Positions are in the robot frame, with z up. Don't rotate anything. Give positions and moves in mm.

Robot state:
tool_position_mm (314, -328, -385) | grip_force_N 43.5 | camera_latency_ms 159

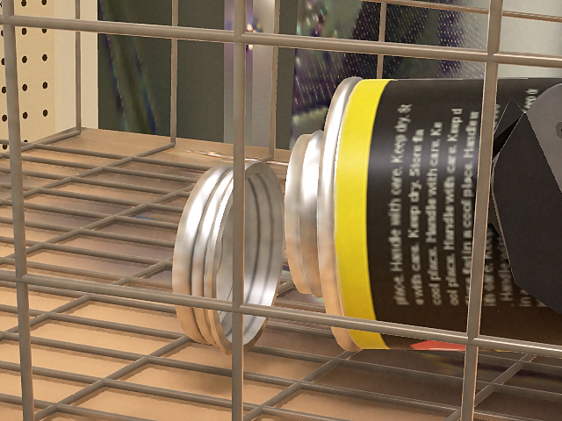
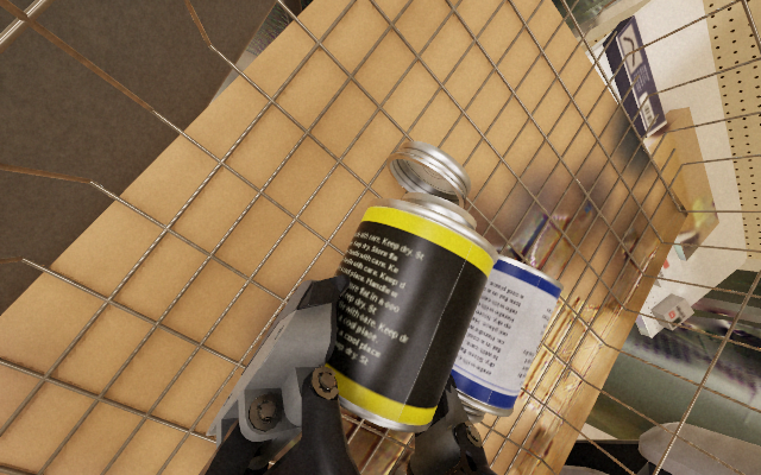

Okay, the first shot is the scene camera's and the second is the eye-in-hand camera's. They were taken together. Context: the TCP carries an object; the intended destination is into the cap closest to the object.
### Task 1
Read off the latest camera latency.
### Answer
159 ms
